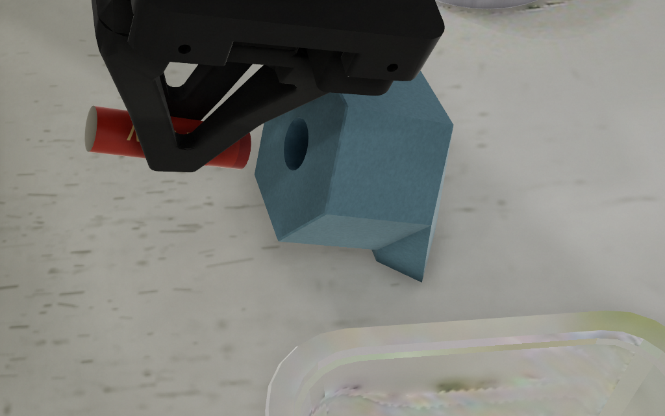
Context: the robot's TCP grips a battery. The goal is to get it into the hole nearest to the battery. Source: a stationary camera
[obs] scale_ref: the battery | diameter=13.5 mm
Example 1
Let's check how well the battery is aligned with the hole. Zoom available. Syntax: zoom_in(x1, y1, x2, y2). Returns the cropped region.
zoom_in(70, 10, 350, 290)
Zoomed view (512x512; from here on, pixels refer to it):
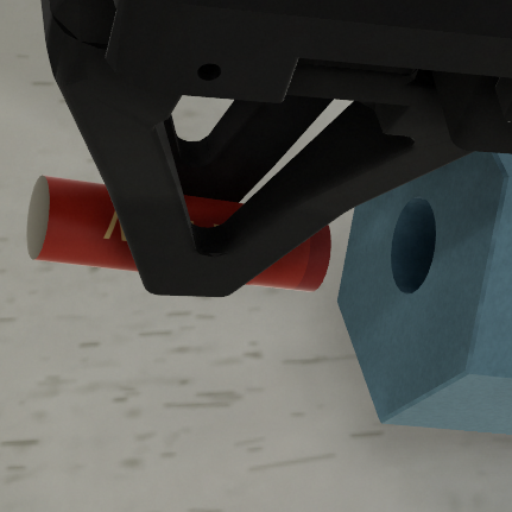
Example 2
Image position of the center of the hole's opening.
[412, 245]
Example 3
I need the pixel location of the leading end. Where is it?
[321, 254]
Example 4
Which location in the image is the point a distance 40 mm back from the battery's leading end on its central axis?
[95, 224]
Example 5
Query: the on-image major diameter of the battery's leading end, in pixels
78 px
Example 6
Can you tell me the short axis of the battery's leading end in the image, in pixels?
31 px
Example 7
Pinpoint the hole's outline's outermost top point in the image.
[419, 196]
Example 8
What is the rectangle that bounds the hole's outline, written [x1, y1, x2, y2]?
[390, 196, 436, 294]
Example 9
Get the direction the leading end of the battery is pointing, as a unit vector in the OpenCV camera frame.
[0.87, 0.09, 0.49]
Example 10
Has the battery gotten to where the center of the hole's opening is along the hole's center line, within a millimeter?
no
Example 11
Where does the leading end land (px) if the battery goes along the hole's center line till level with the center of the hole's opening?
[405, 265]
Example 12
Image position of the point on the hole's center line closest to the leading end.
[328, 233]
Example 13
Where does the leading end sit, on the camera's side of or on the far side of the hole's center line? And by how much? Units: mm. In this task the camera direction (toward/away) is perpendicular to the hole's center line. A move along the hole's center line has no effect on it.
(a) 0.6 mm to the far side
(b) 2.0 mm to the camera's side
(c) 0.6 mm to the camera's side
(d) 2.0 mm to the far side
d
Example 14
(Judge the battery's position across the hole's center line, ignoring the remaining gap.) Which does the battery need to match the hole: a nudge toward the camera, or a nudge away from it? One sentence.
It needs a nudge toward the camera.
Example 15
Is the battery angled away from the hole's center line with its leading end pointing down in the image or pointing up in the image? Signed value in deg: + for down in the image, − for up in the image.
0
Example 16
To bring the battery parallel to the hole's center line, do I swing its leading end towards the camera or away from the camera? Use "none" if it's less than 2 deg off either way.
none
